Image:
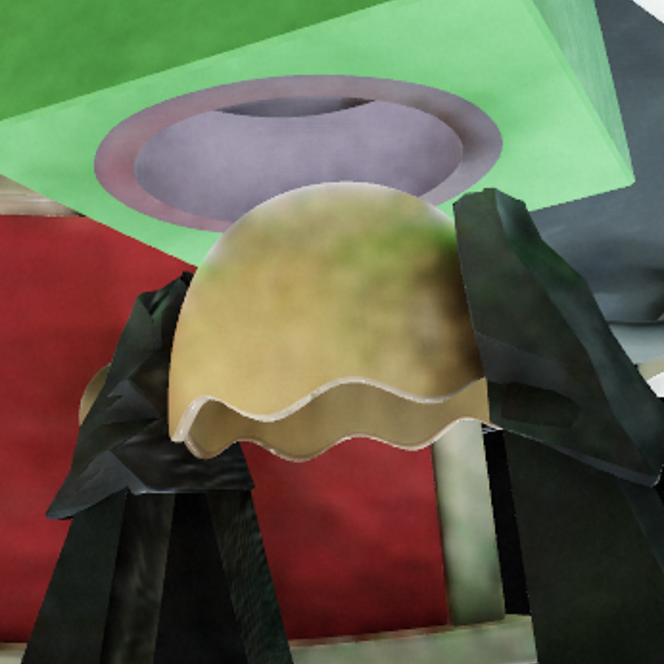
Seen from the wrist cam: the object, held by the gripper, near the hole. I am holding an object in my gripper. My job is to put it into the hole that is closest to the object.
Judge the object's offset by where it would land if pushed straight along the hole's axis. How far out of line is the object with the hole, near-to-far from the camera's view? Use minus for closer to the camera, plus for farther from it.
-2 mm

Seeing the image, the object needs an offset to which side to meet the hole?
The left

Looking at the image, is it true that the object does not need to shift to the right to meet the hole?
Yes
